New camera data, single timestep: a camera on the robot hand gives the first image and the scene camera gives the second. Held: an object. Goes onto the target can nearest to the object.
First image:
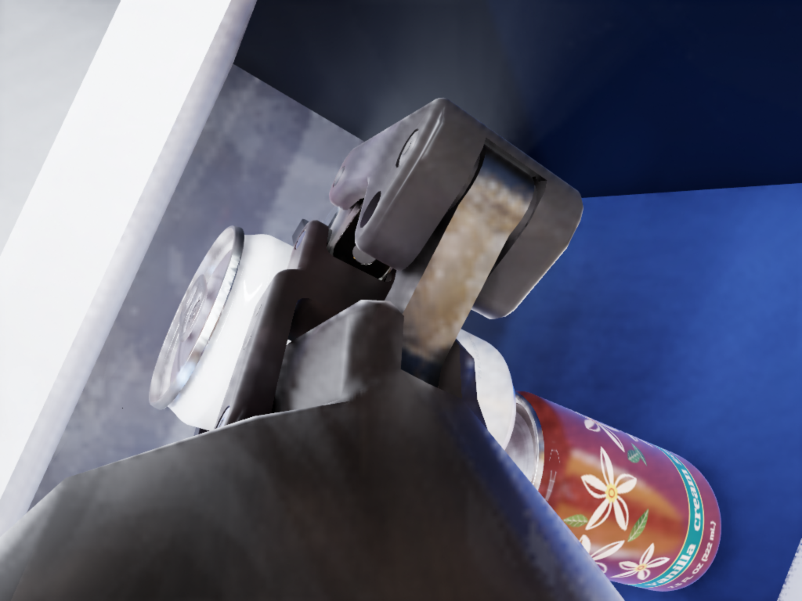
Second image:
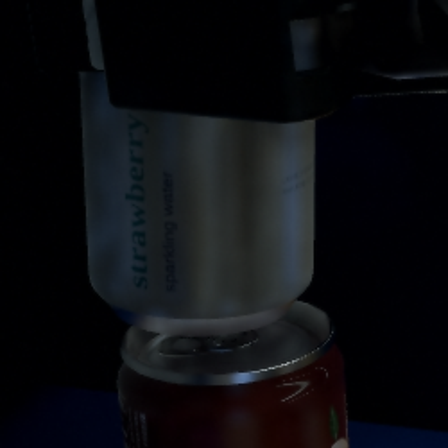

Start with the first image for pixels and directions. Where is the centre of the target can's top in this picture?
(481, 460)
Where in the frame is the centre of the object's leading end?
(469, 419)
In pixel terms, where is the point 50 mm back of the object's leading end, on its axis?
(358, 376)
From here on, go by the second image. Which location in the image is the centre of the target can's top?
(228, 331)
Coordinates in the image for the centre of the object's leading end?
(202, 303)
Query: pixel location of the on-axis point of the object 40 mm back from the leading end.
(200, 155)
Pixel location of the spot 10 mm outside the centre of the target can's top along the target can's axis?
(225, 295)
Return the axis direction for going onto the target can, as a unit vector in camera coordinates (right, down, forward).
[0.03, 0.94, 0.34]
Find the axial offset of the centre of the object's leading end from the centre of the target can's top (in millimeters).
2.5 mm
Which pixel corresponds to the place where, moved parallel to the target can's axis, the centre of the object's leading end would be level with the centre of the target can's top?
(203, 312)
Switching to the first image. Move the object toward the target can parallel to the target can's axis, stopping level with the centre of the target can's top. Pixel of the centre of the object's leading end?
(475, 420)
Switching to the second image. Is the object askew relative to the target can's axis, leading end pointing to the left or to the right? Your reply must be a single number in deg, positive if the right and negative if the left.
-4
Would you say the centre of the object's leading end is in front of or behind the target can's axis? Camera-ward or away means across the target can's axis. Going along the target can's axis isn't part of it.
behind
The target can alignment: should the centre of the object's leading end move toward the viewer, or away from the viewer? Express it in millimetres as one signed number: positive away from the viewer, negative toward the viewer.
-15.0
